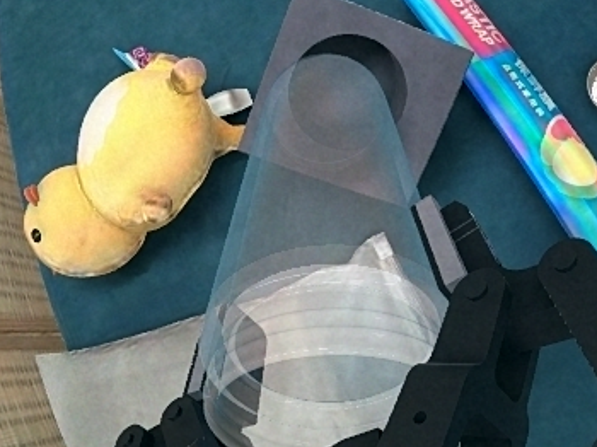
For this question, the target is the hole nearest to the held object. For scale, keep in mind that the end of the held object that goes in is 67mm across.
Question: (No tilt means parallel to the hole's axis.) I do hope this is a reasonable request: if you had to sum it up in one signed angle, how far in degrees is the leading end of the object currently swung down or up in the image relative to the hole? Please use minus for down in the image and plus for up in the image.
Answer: +7.4°
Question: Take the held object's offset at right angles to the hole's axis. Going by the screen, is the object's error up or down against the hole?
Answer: The error is down on the screen.
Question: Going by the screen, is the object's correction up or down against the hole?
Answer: The correction is up on the screen.
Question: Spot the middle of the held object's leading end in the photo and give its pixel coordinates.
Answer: (326, 110)
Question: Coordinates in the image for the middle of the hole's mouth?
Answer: (348, 93)
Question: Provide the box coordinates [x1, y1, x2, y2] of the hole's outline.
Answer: [288, 34, 406, 149]
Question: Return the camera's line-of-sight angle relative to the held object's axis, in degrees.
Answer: 22.1°
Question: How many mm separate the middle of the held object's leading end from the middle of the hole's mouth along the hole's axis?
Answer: Unclear from nearly end-on: about 5 to 35 mm. A look from the side would settle it.
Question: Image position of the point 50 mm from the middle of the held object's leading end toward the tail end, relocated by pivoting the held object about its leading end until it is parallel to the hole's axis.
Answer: (327, 138)
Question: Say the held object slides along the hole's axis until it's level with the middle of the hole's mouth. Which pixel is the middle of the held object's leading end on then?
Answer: (325, 103)
